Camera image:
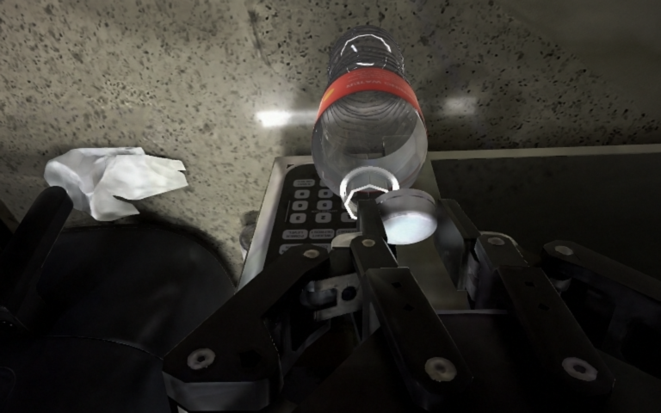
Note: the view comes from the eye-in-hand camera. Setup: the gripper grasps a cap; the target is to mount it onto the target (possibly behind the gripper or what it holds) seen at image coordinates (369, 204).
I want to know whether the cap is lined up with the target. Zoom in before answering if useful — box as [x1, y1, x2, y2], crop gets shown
[340, 80, 510, 250]
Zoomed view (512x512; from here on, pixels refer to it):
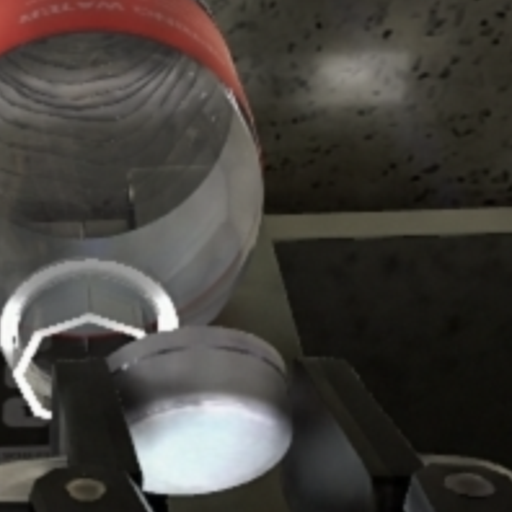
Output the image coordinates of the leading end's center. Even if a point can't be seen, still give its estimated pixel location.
(186, 381)
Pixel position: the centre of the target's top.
(88, 374)
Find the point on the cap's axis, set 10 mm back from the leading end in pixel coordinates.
(195, 441)
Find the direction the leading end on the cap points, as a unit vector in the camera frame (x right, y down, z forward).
[-0.02, -0.83, 0.56]
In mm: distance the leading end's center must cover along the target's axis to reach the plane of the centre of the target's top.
10 mm
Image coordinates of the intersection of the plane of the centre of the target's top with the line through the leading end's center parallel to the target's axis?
(180, 340)
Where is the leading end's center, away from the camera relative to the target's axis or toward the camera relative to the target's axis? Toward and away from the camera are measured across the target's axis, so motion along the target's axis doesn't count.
Toward
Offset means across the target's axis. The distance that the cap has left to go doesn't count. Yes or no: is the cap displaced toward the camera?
Yes
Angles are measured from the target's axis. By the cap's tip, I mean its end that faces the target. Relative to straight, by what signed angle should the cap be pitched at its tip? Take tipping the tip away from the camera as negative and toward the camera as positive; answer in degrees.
-17°
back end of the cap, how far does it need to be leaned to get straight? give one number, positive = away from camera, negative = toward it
-17°
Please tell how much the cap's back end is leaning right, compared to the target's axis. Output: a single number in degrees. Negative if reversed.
1
